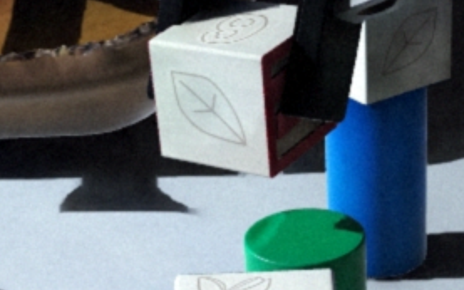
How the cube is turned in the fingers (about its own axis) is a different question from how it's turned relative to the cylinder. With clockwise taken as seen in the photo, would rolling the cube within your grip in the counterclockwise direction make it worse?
No
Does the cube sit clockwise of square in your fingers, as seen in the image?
Yes
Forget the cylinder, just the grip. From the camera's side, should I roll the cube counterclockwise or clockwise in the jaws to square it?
counterclockwise
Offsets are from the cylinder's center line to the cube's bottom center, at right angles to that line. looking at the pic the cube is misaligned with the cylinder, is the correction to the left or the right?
to the right
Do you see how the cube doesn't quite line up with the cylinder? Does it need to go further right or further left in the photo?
It needs to go further right.
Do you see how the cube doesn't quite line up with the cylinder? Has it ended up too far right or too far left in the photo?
It's ended up too far left.
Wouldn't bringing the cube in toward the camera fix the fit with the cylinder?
Yes
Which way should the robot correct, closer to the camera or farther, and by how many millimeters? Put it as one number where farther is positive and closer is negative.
-6.4 mm
